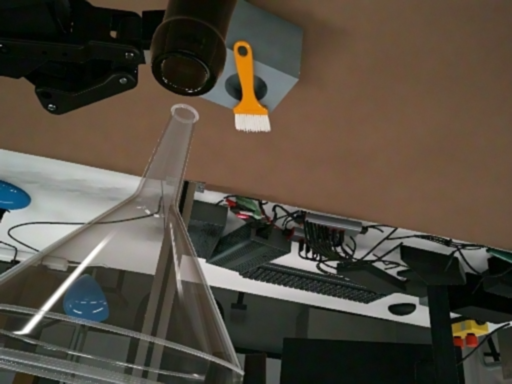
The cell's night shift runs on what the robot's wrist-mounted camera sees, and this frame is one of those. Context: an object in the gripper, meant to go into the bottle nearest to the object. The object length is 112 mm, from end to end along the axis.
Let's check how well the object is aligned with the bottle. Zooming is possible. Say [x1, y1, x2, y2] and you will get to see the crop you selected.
[80, 0, 300, 220]
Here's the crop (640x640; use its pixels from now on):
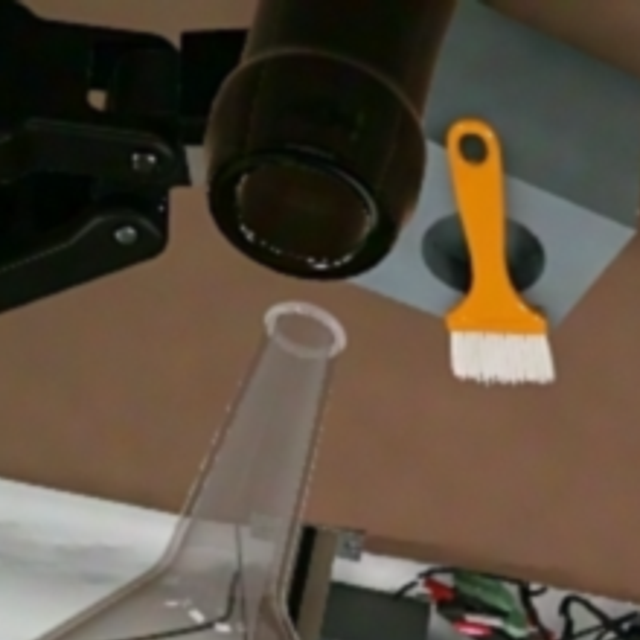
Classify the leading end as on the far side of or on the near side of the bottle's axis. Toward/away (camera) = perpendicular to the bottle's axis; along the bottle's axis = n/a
Far side
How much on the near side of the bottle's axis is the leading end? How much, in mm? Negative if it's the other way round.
-9.0
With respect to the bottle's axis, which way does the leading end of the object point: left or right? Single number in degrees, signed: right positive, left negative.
4
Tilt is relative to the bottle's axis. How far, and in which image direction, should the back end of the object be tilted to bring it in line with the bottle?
4° to the right
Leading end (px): (306, 326)
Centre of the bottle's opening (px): (301, 218)
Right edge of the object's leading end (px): (346, 340)
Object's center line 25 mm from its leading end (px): (260, 463)
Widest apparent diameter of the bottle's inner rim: 139 px
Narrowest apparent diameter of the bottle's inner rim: 90 px
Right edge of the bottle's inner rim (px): (367, 237)
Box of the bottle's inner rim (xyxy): [233, 167, 368, 264]
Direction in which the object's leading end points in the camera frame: [0.19, -0.86, 0.48]
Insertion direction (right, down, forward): [0.11, -0.87, 0.47]
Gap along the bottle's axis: 12.2 mm
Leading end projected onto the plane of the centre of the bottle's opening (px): (321, 264)
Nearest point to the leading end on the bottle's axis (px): (285, 281)
